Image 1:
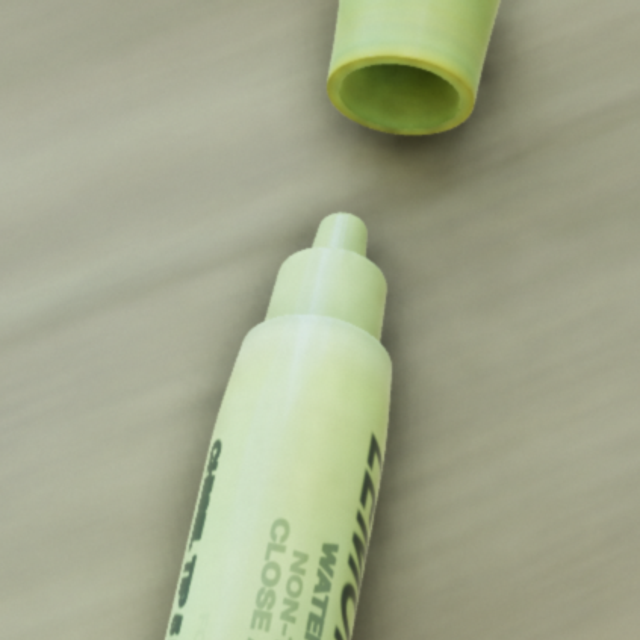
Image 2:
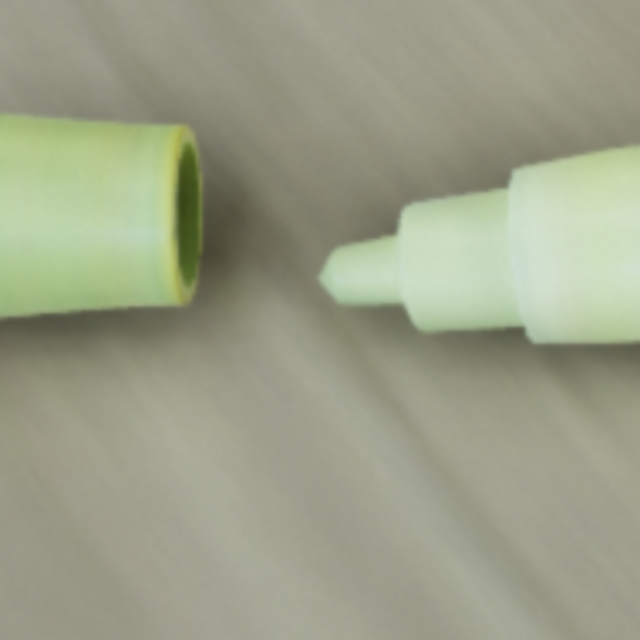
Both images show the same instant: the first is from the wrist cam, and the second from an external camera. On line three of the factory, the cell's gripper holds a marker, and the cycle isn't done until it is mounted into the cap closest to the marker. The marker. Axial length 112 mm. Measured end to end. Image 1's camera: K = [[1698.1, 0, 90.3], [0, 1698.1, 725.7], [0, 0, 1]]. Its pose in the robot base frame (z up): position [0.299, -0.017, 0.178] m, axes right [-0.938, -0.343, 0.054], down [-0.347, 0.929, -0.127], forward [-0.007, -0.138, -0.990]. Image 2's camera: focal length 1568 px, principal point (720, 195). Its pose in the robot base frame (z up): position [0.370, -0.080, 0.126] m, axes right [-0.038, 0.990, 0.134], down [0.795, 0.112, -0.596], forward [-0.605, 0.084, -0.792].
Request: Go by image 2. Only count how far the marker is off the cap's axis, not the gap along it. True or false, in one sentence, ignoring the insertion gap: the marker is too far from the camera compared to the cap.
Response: True, it is too far from the camera.

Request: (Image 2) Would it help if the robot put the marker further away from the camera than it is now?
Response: No

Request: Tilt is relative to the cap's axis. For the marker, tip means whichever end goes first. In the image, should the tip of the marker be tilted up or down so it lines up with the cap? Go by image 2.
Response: up

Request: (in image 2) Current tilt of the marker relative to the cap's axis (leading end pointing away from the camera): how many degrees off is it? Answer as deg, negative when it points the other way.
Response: 11.9
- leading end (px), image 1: (346, 213)
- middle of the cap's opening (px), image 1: (399, 97)
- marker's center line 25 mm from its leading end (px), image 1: (306, 406)
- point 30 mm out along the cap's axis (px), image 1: (347, 364)
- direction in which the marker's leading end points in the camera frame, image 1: [0.22, -0.91, 0.36]
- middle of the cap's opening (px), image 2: (188, 214)
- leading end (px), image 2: (318, 278)
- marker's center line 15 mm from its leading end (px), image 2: (480, 260)
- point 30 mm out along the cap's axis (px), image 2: (533, 213)
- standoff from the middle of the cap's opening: 11 mm
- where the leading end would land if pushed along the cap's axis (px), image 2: (196, 280)
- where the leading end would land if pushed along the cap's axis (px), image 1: (364, 123)
